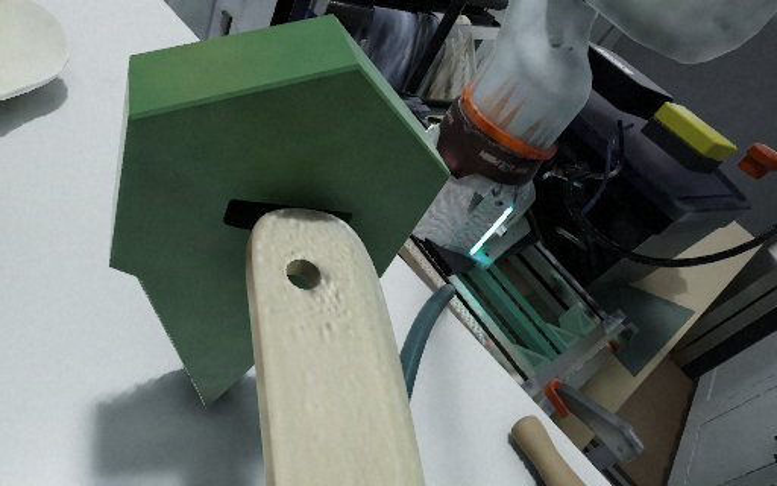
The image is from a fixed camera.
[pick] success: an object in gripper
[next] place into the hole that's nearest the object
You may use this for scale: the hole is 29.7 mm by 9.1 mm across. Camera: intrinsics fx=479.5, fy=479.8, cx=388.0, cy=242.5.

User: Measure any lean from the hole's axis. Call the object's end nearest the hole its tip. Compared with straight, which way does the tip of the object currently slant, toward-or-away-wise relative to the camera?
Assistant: Toward the camera
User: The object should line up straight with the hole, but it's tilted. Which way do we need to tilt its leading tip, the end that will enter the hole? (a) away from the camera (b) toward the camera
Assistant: a
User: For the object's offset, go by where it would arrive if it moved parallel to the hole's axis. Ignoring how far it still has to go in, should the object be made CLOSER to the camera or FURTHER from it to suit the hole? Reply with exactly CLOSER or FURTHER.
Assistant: FURTHER
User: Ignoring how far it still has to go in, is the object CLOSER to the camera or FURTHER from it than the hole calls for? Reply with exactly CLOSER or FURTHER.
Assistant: CLOSER
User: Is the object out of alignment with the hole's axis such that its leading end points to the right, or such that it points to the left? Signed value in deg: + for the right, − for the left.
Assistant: 5
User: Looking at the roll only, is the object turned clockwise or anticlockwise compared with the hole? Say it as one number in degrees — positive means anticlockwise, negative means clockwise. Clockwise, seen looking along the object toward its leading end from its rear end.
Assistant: 1
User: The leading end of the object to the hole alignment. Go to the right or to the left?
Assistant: left
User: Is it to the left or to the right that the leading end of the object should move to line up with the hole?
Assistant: left
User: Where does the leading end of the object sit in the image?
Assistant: (303, 215)
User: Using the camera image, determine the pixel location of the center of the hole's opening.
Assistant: (290, 220)
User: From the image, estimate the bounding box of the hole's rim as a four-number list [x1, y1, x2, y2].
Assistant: [223, 200, 352, 235]
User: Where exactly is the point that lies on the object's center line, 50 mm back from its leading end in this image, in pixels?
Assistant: (342, 442)
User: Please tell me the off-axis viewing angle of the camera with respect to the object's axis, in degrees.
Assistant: 52 degrees
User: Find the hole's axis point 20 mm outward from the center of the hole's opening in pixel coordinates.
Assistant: (308, 289)
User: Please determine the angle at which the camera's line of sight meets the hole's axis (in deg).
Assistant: 47 degrees
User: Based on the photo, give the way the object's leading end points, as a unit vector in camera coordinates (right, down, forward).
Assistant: [-0.23, -0.81, 0.55]
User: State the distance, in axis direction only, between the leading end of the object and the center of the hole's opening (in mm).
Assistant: 2.0 mm
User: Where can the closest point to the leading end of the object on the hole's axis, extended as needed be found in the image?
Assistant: (291, 226)
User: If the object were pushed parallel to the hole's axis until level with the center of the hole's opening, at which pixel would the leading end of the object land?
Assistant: (301, 209)
